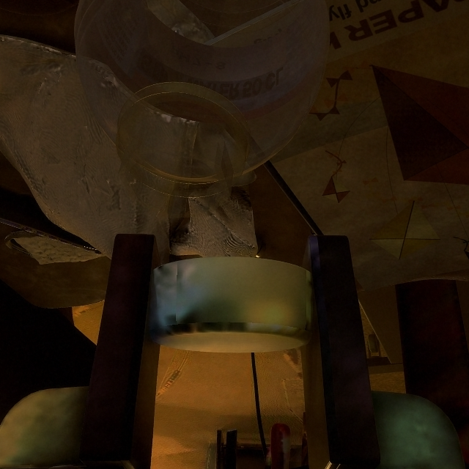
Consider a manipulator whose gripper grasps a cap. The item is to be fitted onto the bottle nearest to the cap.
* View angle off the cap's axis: 75°
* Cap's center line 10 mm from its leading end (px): (230, 337)
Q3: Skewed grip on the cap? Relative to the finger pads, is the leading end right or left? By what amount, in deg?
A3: 0°
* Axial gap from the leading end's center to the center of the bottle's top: 24.8 mm
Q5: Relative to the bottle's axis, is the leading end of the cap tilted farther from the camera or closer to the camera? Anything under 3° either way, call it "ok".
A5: Closer
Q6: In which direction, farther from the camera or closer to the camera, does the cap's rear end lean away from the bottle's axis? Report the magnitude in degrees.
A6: 16° farther
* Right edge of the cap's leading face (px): (312, 283)
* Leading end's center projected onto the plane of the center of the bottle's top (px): (243, 175)
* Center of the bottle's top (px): (175, 184)
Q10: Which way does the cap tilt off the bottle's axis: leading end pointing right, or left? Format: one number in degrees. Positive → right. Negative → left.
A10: -7
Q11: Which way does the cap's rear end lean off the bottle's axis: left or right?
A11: Right
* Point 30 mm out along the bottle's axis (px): (148, 311)
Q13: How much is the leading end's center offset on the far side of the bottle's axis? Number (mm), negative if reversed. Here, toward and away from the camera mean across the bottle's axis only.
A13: -6.5
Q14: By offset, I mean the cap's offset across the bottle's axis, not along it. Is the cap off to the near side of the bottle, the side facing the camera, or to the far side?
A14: near
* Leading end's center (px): (231, 280)
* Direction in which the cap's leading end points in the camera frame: [0.01, -0.94, 0.33]
